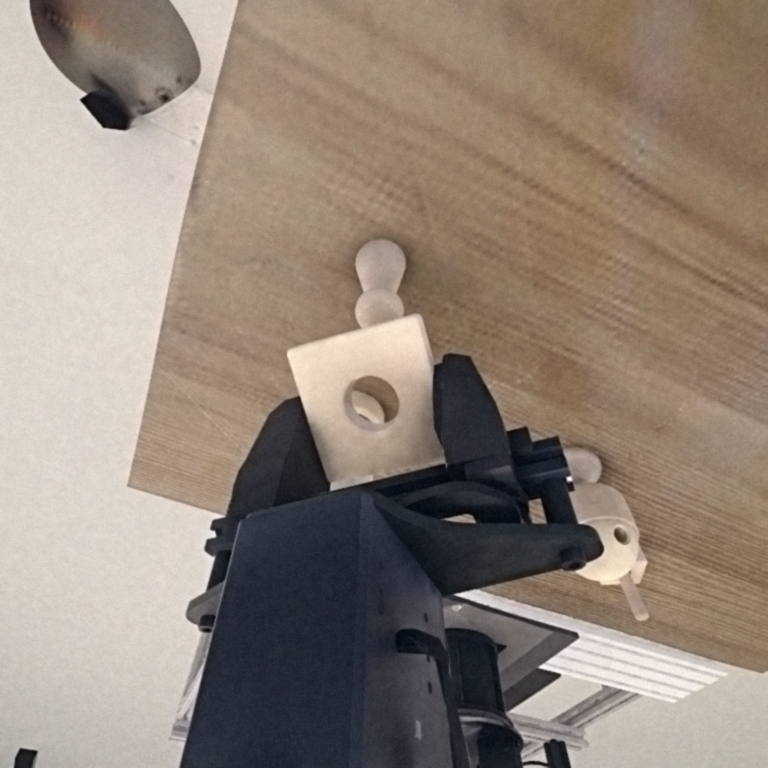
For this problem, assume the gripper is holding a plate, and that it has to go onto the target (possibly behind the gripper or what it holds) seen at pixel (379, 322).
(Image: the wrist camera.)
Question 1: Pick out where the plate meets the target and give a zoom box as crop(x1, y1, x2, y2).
crop(260, 280, 490, 510)
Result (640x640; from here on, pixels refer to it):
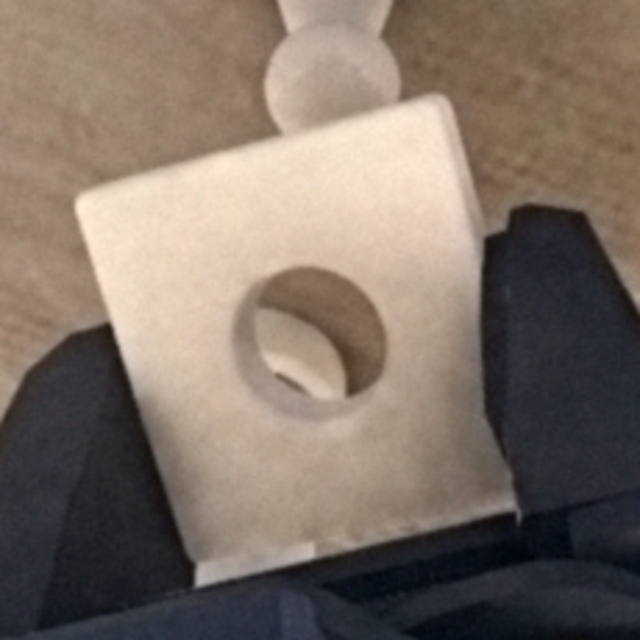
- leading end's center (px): (324, 325)
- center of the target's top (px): (331, 119)
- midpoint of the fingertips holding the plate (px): (330, 326)
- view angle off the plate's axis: 19 deg
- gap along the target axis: 44.2 mm
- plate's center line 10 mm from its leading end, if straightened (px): (323, 379)
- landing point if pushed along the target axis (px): (329, 140)
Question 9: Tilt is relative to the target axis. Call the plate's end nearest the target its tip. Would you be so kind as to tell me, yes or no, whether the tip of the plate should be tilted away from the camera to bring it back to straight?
No
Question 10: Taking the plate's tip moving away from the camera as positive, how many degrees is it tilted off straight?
24°
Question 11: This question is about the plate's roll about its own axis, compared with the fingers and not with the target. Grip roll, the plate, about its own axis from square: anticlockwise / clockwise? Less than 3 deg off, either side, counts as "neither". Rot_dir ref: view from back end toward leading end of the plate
neither
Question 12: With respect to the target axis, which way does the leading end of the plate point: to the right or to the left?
right
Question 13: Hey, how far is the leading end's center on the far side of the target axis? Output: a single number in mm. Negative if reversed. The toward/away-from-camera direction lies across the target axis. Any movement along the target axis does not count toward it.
3.4
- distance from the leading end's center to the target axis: 3.4 mm
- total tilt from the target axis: 27 deg
